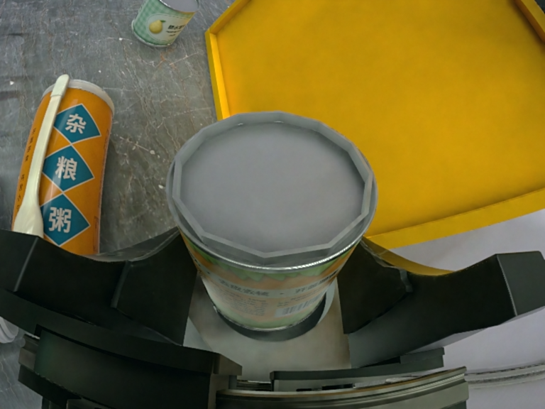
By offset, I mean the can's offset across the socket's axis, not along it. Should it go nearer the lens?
Yes
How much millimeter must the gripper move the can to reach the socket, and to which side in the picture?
4 mm to the right
